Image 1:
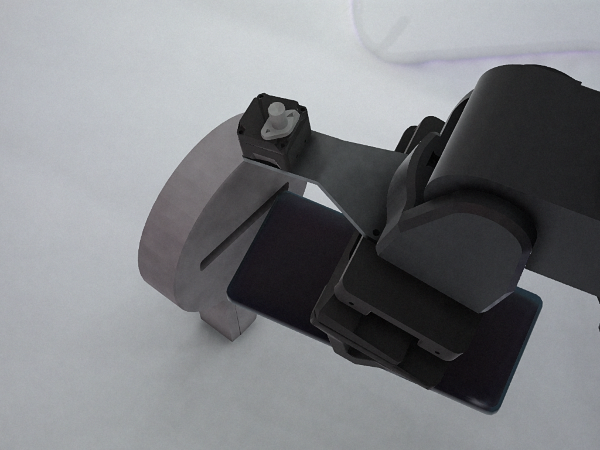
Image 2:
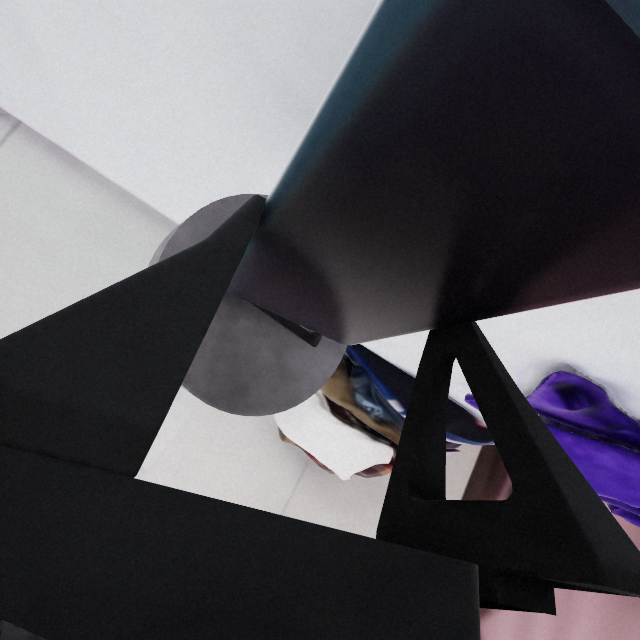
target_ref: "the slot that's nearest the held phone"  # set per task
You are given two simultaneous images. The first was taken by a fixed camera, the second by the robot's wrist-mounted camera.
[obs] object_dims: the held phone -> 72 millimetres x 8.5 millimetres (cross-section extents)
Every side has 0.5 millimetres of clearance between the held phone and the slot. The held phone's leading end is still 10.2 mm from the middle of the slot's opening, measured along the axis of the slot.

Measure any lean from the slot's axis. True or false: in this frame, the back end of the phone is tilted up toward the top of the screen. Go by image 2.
True
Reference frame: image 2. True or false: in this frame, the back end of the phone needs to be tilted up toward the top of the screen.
False
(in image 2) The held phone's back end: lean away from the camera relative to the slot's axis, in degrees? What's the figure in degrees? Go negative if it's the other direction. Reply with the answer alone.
-11
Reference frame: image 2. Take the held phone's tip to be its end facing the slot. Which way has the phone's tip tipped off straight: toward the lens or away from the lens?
Away from the lens, by 11°.
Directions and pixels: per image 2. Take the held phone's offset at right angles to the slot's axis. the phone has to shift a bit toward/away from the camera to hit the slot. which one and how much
toward, 4.9 mm
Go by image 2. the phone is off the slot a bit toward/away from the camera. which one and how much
away, 4.9 mm
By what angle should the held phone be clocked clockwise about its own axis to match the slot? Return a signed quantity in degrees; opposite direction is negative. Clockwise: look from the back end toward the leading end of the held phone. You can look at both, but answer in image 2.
7
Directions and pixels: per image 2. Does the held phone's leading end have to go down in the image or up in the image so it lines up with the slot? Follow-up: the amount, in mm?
up, 3.1 mm
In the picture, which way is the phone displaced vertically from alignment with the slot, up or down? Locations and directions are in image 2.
Down
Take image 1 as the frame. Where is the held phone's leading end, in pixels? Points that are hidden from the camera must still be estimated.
(252, 242)
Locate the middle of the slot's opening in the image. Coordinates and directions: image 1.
(245, 225)
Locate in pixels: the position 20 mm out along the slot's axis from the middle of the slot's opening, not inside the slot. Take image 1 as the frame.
(273, 245)
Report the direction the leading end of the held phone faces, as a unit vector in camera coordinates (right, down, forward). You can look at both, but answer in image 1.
[-0.91, -0.38, 0.18]
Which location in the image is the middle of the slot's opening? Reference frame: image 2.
(270, 306)
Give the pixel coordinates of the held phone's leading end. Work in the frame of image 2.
(288, 312)
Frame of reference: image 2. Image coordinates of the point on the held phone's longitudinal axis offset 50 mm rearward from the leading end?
(331, 288)
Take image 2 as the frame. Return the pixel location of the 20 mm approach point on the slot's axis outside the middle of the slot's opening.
(290, 305)
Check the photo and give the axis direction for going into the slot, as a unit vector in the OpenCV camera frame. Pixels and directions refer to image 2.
[-0.57, -0.03, 0.82]
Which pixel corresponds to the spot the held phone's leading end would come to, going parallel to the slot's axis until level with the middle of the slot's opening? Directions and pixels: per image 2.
(279, 312)
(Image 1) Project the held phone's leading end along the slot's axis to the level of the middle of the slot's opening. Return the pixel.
(238, 232)
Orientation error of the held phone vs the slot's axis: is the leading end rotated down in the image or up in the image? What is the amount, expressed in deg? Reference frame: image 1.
down, 12 degrees
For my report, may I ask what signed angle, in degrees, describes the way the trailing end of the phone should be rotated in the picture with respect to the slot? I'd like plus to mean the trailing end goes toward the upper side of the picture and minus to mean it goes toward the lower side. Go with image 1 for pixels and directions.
-12°
